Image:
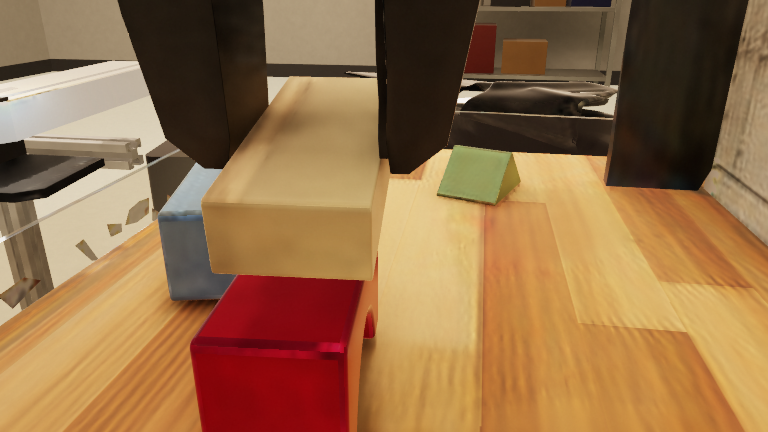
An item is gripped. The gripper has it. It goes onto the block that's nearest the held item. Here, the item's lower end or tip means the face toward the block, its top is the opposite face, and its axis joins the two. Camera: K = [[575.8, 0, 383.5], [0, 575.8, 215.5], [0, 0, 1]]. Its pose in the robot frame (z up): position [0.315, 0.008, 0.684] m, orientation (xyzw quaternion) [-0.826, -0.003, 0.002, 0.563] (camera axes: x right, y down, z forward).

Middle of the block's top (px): (301, 269)
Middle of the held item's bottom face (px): (324, 187)
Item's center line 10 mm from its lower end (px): (321, 141)
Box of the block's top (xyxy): [184, 217, 379, 350]
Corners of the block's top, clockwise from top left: (273, 217), (379, 220), (347, 350), (184, 342)
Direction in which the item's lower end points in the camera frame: [0.01, 0.85, 0.52]
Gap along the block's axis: 21.7 mm
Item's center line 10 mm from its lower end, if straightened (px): (322, 138)
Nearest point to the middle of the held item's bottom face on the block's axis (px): (296, 176)
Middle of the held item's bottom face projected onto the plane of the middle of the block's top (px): (328, 284)

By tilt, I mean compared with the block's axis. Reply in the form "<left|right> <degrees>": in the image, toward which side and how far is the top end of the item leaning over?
left 2

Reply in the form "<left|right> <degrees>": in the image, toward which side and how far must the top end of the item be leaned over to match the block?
right 2

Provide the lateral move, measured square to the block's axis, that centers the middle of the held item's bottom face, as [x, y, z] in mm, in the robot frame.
[-6.6, 7.1, 0.0]

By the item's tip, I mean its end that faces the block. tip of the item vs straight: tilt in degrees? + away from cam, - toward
+10°

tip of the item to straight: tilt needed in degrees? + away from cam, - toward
-10°

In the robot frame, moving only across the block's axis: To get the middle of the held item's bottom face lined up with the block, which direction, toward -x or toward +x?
-x

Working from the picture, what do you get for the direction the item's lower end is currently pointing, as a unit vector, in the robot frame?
[0.01, 0.17, -0.99]

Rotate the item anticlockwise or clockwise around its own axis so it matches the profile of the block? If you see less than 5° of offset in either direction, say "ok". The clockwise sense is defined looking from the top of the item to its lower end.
ok

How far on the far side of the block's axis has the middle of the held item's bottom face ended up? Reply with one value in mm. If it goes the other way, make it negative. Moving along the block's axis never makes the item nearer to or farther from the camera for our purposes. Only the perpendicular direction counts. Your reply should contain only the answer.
-8.0

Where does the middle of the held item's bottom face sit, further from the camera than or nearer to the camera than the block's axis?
Nearer

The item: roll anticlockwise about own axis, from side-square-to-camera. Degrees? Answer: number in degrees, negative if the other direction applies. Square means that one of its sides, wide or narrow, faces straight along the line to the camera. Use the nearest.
-12
